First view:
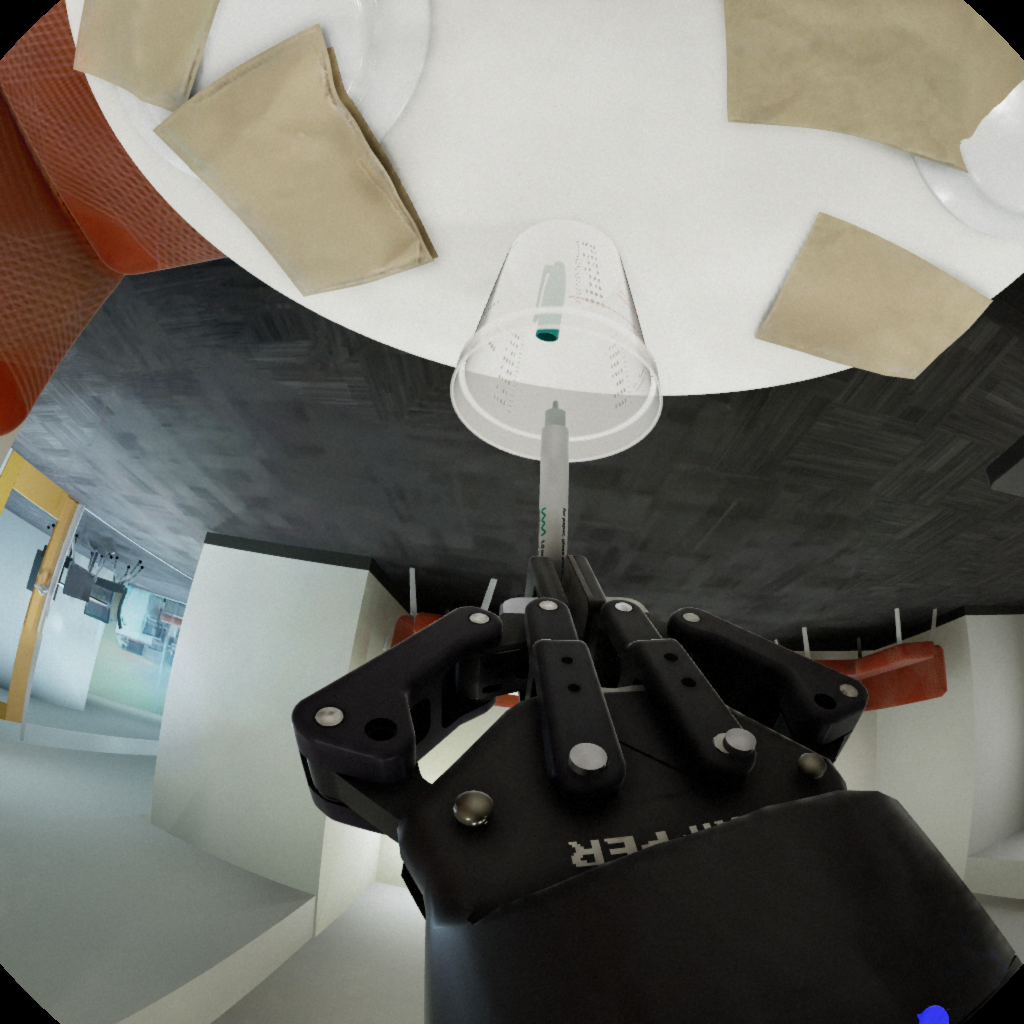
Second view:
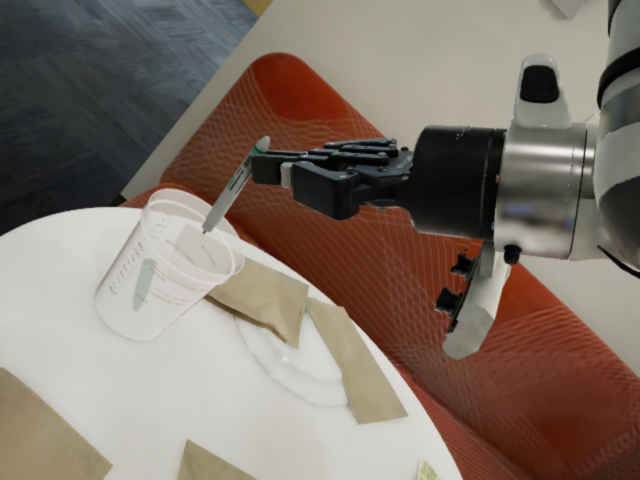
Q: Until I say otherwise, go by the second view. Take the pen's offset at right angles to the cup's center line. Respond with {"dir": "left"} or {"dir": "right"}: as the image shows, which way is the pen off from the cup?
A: {"dir": "right"}
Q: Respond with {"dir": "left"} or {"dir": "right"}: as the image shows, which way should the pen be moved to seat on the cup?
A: {"dir": "left"}
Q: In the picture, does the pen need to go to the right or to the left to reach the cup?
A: It needs to go to the left.
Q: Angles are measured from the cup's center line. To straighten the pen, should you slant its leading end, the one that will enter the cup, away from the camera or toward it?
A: toward
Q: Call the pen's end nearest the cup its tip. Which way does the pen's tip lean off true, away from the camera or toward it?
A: Away
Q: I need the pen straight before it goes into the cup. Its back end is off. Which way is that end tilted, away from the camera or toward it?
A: Toward the camera.
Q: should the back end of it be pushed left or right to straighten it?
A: right
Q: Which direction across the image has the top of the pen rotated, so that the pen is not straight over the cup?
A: Left
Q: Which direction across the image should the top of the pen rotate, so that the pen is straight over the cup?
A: Right
